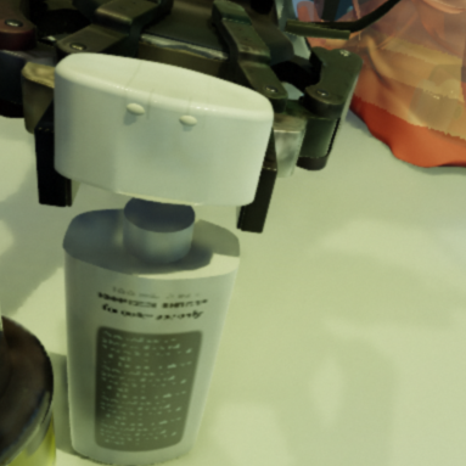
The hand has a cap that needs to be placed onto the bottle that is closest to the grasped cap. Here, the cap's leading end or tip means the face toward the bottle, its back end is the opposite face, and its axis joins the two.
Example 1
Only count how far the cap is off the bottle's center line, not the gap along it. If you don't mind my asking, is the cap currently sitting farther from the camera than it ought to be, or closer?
closer
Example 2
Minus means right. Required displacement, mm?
-0.6 mm
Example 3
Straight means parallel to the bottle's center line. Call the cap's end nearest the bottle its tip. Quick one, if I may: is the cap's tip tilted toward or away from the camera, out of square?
Toward
